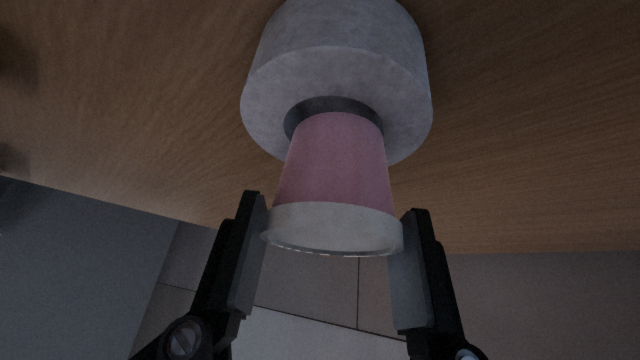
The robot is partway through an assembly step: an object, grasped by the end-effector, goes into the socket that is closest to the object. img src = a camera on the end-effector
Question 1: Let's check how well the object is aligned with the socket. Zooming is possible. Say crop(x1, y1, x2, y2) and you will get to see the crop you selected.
crop(200, 40, 420, 260)
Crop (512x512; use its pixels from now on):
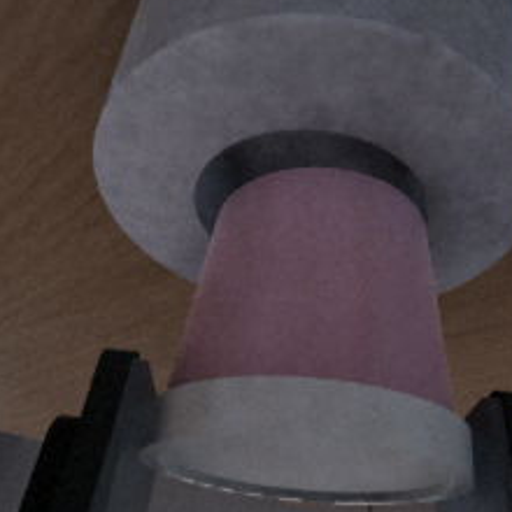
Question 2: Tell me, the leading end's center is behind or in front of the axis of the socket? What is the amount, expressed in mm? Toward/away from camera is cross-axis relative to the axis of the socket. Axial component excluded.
Behind, 0.9 mm
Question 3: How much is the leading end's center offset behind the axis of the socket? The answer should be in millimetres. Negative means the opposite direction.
0.9
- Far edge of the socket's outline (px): [304, 277]
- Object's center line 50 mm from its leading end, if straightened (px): [299, 477]
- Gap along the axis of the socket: 4.8 mm
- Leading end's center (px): [319, 239]
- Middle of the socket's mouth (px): [308, 217]
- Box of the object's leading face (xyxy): [216, 166, 426, 291]
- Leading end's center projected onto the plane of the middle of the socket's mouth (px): [320, 221]
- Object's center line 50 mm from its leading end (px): [302, 477]
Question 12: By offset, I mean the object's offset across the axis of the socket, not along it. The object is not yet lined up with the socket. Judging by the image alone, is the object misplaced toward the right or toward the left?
Toward the right
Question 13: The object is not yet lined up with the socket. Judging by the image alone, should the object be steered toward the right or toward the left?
Toward the left
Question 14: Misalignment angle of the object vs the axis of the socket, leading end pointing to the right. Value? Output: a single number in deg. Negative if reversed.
-1
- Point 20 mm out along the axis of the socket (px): [301, 298]
